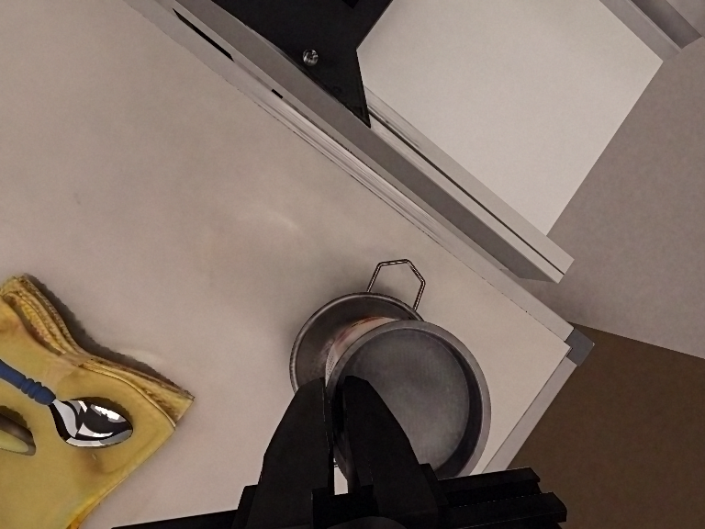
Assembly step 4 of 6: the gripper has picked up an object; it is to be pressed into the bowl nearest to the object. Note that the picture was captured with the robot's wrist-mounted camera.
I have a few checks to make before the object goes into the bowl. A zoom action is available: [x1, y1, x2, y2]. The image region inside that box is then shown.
[230, 210, 530, 510]
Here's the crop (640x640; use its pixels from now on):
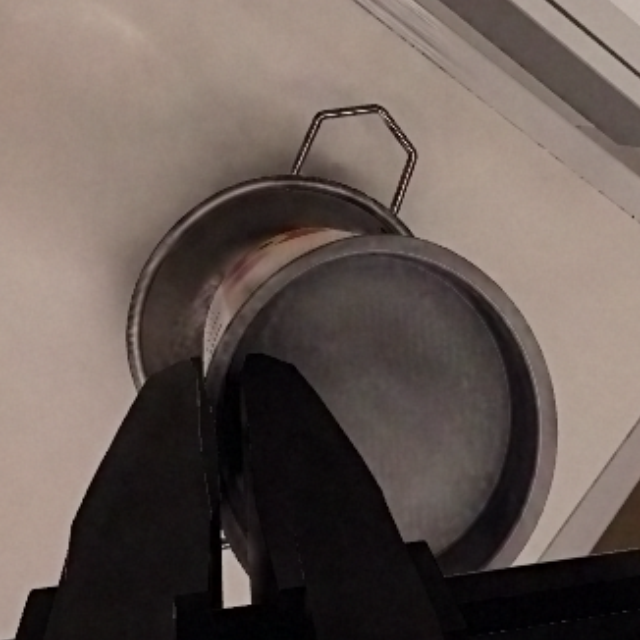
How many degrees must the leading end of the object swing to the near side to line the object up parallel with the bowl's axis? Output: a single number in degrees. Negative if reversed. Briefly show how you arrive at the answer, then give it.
Leading end at (315, 341)
50 mm back along its center line: (374, 411)
If it were straight, that would be at (363, 464)
The difference has a component of 42.3 px to the near side
At about 5.07 px/mm, that's 42.3 / 5.07 = 8.3 mm
Its rear end leans asin(8.3 / 50) = 10° that way, so its leading end points to the far side
=> 10
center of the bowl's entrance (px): (288, 333)
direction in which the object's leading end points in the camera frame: [-0.12, 0.16, 0.98]
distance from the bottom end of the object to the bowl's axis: 7.0 mm
